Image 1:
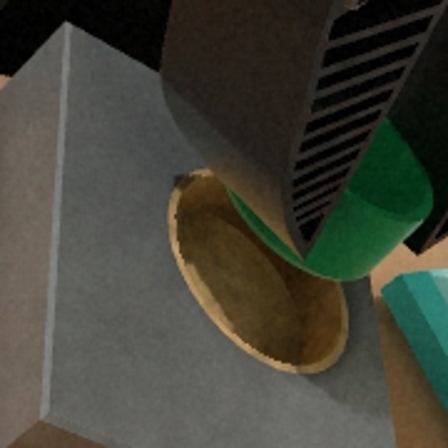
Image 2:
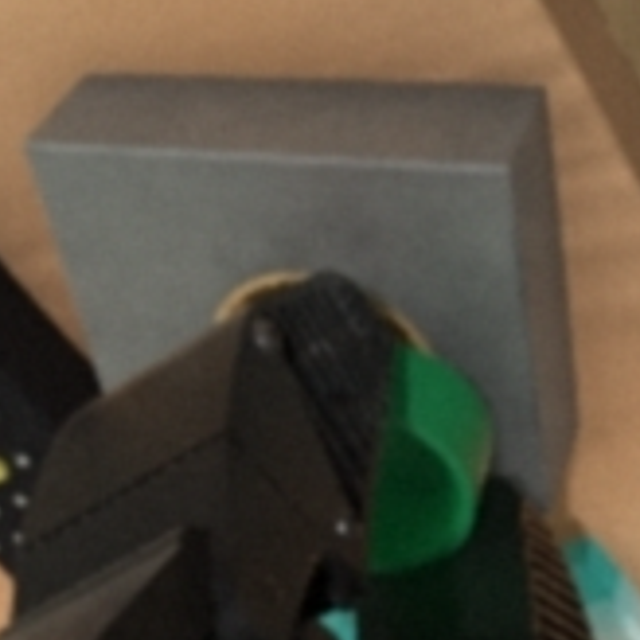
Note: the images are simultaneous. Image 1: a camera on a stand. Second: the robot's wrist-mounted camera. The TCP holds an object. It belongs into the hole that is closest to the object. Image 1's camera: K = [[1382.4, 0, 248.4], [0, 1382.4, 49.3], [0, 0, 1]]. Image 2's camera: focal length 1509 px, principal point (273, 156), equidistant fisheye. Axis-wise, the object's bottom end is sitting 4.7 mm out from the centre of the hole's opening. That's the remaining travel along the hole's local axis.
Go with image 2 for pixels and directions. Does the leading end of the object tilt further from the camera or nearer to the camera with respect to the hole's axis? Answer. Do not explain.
Further
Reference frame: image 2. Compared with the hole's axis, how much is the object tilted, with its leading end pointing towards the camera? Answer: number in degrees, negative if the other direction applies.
-5
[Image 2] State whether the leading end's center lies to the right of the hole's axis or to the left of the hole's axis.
Right
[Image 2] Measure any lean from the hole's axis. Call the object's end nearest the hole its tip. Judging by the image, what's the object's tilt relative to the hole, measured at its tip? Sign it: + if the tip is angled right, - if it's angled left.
-4°
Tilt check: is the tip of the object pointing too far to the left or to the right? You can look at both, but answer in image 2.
left
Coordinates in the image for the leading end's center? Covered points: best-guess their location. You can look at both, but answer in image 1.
(293, 206)
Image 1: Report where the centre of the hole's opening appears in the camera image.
(261, 266)
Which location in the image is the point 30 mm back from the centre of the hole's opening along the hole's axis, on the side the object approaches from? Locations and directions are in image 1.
(402, 153)
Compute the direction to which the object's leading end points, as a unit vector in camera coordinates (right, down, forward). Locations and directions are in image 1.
[-0.60, 0.68, 0.42]
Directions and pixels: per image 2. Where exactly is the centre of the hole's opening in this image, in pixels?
(326, 372)
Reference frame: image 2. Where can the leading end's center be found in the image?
(386, 419)
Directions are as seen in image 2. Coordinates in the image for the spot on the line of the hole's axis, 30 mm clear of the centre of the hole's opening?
(245, 520)
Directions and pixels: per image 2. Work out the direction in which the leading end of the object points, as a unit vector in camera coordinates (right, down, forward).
[0.28, -0.50, 0.82]
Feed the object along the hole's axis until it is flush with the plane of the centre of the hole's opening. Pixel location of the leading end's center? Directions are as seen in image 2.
(397, 397)
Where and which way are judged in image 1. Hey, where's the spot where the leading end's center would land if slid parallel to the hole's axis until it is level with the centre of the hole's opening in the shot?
(273, 223)
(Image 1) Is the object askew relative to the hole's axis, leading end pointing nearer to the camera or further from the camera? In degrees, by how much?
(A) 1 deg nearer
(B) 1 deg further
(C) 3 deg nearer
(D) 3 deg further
C
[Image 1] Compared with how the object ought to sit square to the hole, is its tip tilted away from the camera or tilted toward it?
Toward it
